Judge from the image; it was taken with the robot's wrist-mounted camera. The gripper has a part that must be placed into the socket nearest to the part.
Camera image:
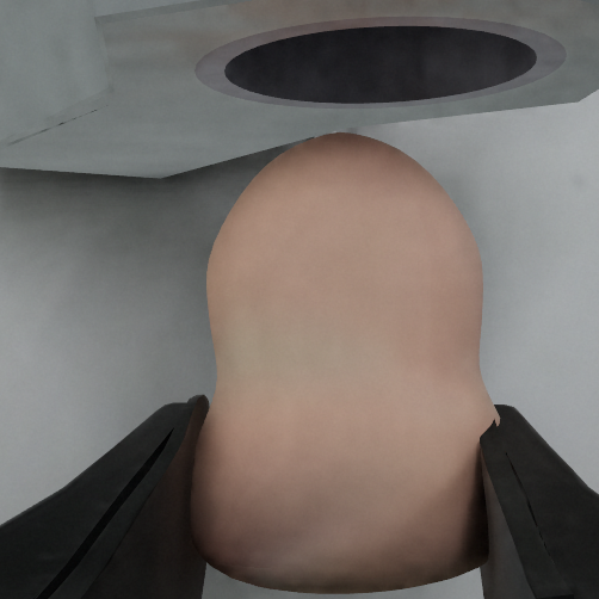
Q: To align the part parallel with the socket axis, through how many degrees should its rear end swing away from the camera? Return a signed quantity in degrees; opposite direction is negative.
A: 0
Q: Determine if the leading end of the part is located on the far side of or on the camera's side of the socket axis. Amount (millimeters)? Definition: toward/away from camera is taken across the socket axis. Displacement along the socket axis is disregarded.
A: 6.5 mm to the far side
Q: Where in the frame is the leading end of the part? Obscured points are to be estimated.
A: (338, 132)
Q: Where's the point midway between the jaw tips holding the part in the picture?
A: (352, 390)
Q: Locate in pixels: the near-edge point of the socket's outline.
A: (382, 26)
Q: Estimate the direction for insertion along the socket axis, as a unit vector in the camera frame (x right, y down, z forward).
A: [-0.04, -1.00, 0.05]
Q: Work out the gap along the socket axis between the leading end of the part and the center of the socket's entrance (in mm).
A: 6.1
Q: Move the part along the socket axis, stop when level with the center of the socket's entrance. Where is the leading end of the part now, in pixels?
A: (336, 84)
